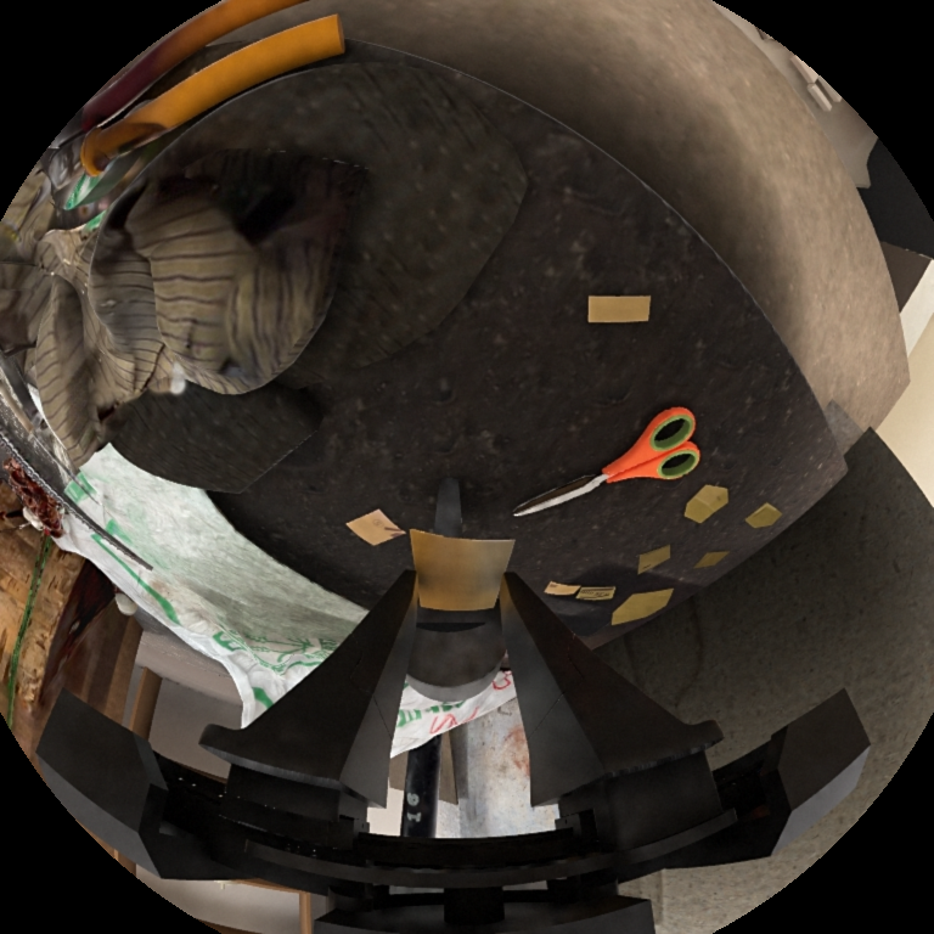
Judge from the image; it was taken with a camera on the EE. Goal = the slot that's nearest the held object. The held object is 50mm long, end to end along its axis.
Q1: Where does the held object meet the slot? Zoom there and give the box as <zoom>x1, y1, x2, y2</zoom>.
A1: <zoom>350, 490, 530, 670</zoom>
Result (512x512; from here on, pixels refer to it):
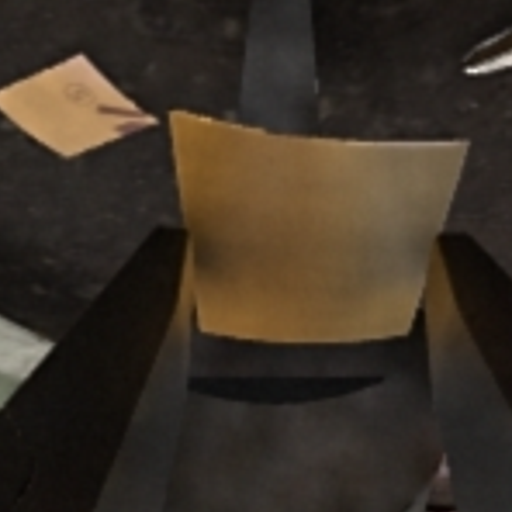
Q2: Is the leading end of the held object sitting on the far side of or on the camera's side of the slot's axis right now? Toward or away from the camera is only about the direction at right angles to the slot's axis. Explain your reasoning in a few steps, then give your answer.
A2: Leading end at (304, 339), slot at (274, 390)
Gap along the axis ≈ 9.2 mm
Pushed straight in, it lands at (305, 365)
Its miss has a component of 23.5 px away from the camera
Scale that way ≈ 6.5 px/mm
Offset = 23.5 / 6.5 = 3.6 mm
Final answer: far side
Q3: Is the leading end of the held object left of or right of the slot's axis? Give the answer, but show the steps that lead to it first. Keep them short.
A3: Leading end at (304, 339), slot at (274, 390)
Gap along the axis ≈ 9.2 mm
Pushed straight in, it lands at (305, 365)
Its miss has a component of 32.8 px right
Scale that way ≈ 7.22 px/mm
Offset = 32.8 / 7.22 = 4.5 mm
Final answer: right
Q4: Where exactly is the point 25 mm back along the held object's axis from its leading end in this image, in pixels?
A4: (303, 249)
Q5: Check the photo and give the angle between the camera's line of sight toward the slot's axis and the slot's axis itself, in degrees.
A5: 21°
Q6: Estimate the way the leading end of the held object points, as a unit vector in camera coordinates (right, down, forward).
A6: [-0.01, 0.73, 0.69]
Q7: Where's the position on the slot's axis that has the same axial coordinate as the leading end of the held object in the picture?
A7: (271, 365)
